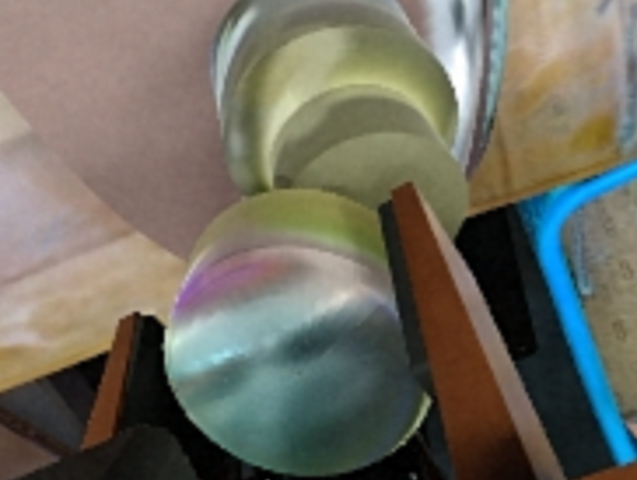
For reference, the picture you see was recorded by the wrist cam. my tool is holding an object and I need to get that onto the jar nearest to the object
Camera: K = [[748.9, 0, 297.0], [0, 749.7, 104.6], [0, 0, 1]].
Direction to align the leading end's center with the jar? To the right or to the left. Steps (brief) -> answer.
Leading end at [306, 299], jar at [376, 213]
Gap along the axis ≈ 8.1 mm
Pushed straight on, it lands at [300, 272]
Its miss has a component of 90.1 px to the left
Scale that way ≈ 4.91 px/mm
Offset = 90.1 / 4.91 = 18.4 mm
Final answer: Right
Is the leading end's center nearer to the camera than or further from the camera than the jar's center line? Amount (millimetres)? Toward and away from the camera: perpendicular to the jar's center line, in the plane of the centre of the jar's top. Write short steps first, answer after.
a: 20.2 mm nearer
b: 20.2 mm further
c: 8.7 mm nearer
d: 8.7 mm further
Leading end at [306, 299], jar at [376, 213]
Gap along the axis ≈ 8.1 mm
Pushed straight on, it lands at [300, 272]
Its miss has a component of 33.7 px further from the camera
Scale that way ≈ 3.87 px/mm
Offset = 33.7 / 3.87 = 8.7 mm
Final answer: d
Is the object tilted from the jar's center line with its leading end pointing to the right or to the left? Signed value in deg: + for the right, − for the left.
10
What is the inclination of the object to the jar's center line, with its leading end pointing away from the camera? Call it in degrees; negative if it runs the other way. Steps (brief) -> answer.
Leading end at [306, 299]
20 mm back along its center line: [298, 365]
If it were straight, that would be at [324, 377]
The difference has a component of 16.4 px nearer to the camera
At about 4.15 px/mm, that's 16.4 / 4.15 = 4.0 mm
Its rear end leans asin(4.0 / 20) = 12° that way, so its leading end points further from the camera
Final answer: 12
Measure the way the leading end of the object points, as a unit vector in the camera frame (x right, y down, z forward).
[0.08, -0.33, 0.94]
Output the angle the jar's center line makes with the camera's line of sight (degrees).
38°
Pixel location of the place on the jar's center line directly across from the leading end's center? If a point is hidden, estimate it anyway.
[386, 237]
